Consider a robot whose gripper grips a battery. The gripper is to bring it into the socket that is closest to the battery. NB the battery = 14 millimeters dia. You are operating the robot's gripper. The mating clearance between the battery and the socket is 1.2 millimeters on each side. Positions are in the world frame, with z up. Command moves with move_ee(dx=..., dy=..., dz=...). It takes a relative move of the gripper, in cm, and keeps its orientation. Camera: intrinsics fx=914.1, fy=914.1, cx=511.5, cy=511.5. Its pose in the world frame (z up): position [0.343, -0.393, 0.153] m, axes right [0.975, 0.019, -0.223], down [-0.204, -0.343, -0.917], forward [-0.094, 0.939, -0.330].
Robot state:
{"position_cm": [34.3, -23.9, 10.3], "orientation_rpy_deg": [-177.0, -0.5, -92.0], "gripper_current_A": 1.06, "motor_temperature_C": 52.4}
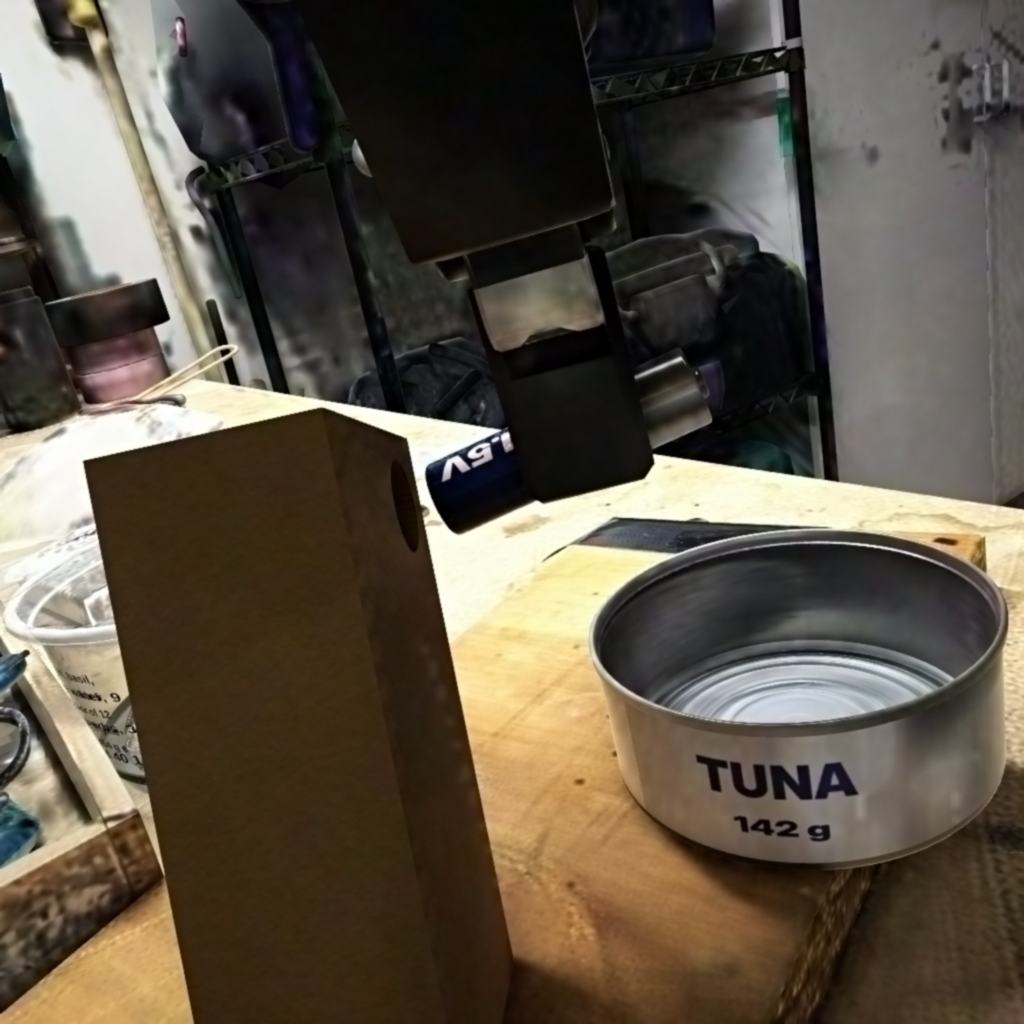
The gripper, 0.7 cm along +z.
move_ee(dx=0.0, dy=0.0, dz=0.7)
